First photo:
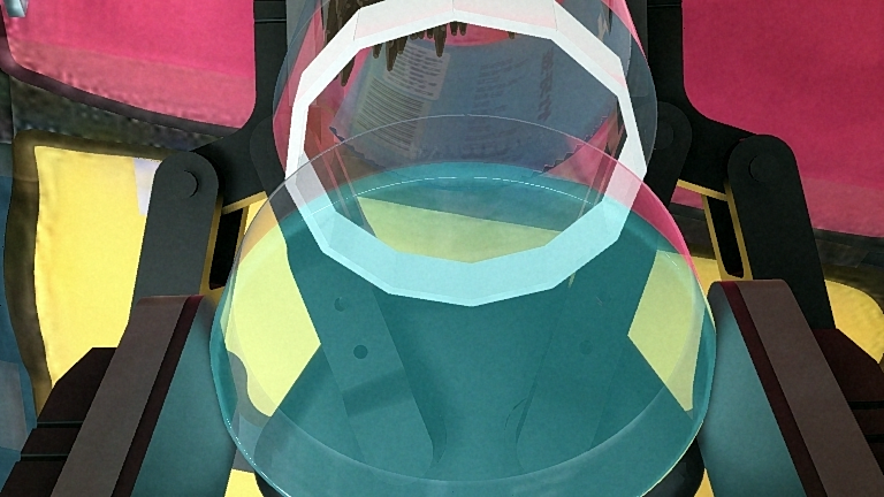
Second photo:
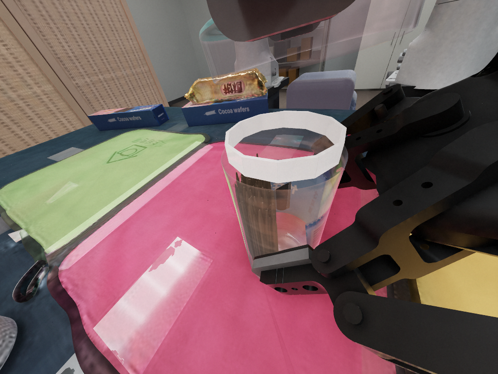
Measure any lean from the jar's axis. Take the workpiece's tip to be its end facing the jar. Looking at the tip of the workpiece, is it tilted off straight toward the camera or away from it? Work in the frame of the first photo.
Away
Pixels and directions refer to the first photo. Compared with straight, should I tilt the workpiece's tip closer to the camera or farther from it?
Closer to the camera.
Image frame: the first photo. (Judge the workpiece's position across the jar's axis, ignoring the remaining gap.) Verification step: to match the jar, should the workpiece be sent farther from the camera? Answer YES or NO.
NO
